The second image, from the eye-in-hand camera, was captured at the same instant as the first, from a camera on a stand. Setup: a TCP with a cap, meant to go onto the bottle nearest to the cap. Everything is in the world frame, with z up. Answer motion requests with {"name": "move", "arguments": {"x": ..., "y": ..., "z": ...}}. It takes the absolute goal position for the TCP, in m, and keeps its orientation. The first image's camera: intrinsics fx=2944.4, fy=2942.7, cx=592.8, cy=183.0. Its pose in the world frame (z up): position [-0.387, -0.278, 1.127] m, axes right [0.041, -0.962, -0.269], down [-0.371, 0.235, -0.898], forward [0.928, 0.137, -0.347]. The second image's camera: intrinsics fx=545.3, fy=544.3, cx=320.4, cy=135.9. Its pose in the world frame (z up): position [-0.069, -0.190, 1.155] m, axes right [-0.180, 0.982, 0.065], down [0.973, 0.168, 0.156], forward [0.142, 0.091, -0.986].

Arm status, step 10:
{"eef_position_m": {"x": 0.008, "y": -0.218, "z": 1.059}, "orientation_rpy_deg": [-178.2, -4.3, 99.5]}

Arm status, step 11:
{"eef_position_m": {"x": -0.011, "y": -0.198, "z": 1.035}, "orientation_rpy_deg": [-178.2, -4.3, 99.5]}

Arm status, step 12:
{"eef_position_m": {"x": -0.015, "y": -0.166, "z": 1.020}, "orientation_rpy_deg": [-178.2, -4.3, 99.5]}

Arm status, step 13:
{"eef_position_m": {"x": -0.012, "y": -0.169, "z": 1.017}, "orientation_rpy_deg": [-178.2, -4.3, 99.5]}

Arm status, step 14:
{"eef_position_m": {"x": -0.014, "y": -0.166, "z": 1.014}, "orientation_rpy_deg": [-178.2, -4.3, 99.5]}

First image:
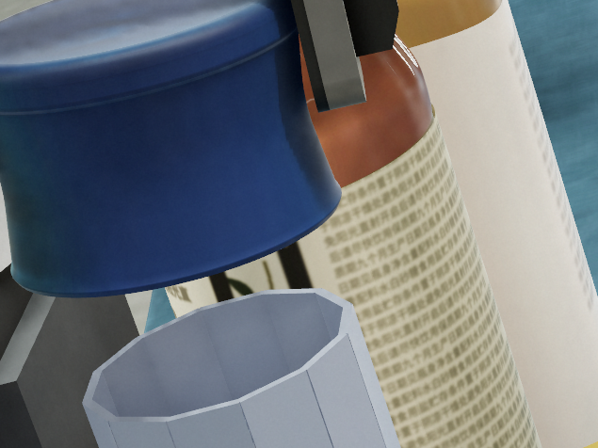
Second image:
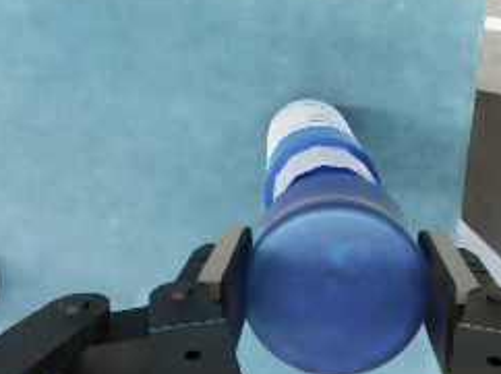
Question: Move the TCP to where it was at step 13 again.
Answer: {"name": "move", "arguments": {"x": -0.012, "y": -0.169, "z": 1.017}}

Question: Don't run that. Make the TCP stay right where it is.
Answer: {"name": "move", "arguments": {"x": -0.014, "y": -0.166, "z": 1.014}}
